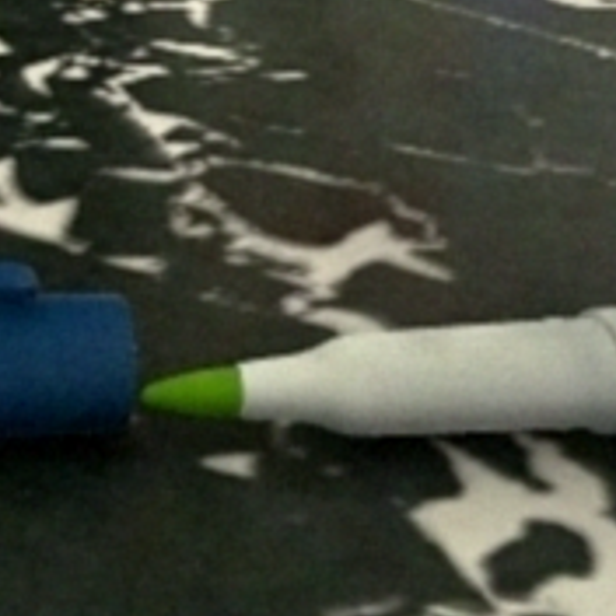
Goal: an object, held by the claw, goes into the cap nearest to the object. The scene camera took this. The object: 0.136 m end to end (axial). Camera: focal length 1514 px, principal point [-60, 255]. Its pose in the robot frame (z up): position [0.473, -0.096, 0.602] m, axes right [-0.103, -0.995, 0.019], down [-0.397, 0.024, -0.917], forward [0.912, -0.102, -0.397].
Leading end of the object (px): [141, 396]
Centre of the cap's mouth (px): [120, 362]
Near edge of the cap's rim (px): [133, 361]
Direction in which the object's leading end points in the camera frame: [-0.99, 0.05, -0.10]
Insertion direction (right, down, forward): [-0.99, 0.02, -0.10]
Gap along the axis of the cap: 1.3 mm
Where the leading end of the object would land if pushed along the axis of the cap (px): [125, 397]
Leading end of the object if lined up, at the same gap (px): [136, 361]
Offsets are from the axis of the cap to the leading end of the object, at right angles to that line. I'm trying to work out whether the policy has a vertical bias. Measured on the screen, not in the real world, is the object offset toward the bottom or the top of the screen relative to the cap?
Bottom
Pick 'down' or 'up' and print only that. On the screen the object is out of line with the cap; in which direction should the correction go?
up
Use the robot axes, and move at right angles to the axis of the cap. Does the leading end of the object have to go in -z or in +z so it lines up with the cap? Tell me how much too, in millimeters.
+z, 1.8 mm
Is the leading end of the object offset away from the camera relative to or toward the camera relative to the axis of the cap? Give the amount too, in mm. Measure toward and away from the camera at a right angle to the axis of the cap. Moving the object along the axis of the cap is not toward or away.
Toward, 1.3 mm
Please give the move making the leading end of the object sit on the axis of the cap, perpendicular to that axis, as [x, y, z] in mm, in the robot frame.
[2.4, 0.0, 1.8]
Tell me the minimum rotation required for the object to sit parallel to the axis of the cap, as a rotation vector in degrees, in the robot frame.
[1, 0, 0]
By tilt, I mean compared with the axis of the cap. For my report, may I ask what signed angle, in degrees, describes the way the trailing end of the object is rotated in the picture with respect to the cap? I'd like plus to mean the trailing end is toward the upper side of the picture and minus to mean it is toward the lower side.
+2°
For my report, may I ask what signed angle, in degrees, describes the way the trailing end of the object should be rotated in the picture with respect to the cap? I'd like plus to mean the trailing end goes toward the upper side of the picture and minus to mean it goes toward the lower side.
-2°
